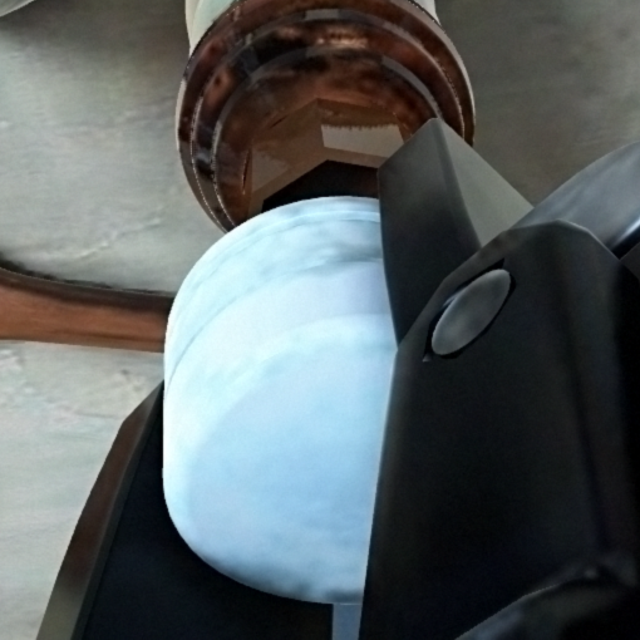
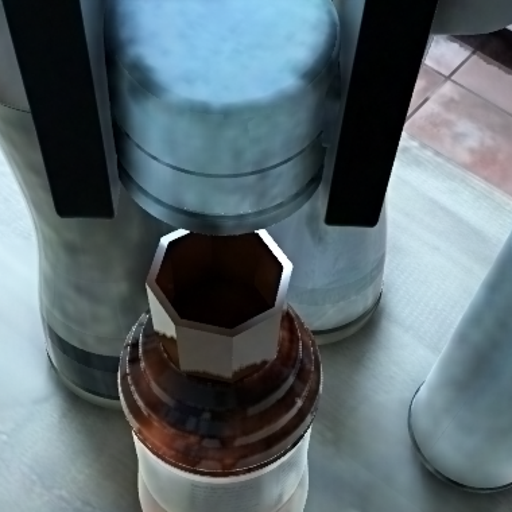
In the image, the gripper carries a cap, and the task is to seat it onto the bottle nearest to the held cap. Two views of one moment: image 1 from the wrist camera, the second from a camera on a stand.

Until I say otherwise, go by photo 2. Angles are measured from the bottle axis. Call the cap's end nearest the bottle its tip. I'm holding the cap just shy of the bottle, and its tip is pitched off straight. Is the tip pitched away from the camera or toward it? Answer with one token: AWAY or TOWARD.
AWAY
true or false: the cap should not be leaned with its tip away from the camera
true
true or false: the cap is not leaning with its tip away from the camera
false
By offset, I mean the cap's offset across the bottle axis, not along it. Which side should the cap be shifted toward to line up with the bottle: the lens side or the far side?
the lens side
